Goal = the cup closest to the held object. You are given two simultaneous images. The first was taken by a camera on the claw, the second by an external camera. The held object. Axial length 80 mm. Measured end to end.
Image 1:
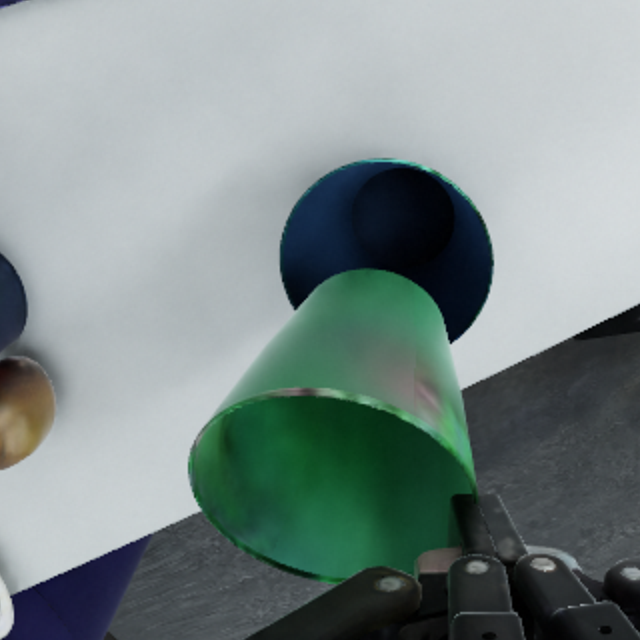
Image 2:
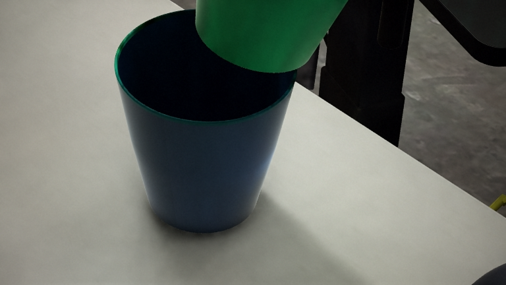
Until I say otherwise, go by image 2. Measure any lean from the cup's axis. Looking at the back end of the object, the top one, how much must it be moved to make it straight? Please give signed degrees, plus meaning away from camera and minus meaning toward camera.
-2°

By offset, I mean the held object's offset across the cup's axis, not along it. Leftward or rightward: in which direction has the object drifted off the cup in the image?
Rightward

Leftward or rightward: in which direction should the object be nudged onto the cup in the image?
Leftward

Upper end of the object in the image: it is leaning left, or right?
right

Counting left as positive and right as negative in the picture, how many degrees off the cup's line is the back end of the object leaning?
-12°

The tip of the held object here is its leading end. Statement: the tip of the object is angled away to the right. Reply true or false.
false

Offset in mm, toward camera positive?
-2.2 mm

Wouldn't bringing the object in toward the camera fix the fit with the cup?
Yes

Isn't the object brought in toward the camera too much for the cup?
No
